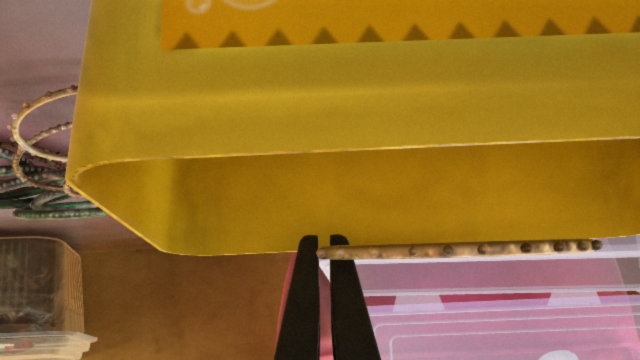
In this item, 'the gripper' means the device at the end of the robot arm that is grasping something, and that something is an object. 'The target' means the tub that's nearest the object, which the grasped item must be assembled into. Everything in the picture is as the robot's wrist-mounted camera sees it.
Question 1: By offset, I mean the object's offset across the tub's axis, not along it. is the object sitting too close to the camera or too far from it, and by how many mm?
too far from the camera, 6.9 mm
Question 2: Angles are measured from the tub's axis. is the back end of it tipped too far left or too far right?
left
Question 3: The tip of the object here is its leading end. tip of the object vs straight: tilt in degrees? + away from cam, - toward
-10°
